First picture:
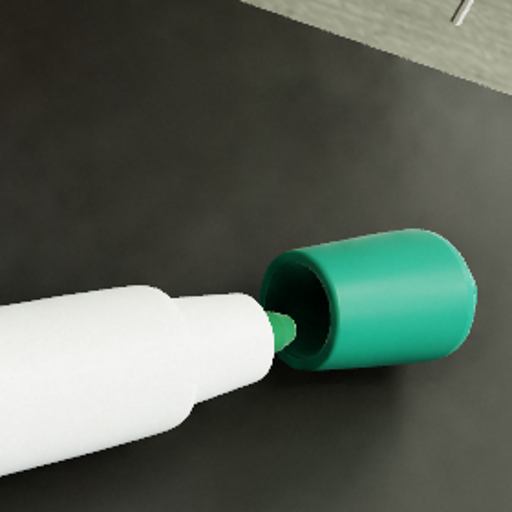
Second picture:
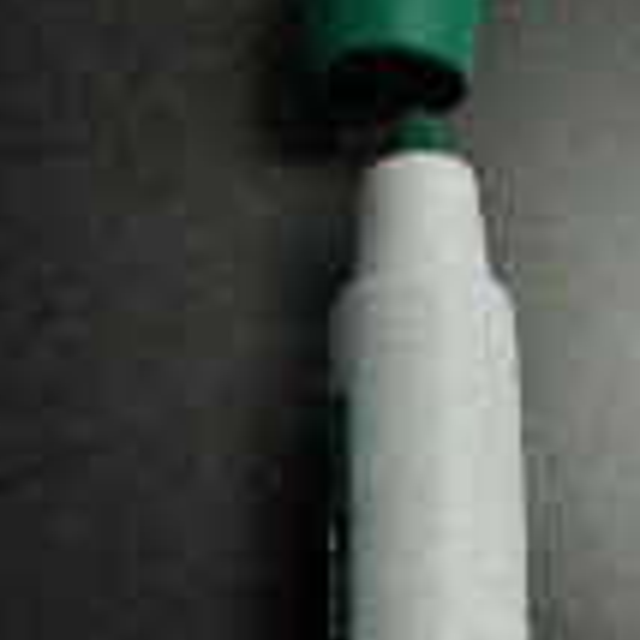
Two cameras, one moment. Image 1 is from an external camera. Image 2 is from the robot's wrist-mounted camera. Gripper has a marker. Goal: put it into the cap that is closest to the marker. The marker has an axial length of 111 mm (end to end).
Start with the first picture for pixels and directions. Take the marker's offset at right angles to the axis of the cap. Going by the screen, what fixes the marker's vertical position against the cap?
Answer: Bring it higher
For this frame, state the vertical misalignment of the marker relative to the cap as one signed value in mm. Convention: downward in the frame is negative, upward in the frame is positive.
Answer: -2.0 mm
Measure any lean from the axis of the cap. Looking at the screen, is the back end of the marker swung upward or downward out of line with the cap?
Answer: downward
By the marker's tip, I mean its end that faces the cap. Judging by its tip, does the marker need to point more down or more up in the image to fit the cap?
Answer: down
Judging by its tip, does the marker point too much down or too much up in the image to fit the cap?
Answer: up
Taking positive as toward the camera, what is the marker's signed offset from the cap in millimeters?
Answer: +2.5 mm
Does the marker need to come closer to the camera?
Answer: No.
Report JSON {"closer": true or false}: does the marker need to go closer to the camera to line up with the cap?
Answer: {"closer": false}
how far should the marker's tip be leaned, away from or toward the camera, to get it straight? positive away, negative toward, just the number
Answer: -4°
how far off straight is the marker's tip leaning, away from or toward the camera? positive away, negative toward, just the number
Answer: +4°
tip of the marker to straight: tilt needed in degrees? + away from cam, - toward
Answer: -4°
